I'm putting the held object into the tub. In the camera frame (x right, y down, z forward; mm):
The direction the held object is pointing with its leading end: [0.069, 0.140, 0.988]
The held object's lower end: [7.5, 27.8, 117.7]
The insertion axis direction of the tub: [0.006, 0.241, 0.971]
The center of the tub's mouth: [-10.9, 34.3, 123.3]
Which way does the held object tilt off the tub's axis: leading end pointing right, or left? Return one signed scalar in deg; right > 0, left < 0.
4

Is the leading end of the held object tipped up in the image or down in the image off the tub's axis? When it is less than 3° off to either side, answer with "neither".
Up

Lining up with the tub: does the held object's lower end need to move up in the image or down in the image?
Down

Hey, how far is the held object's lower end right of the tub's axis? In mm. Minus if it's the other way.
18
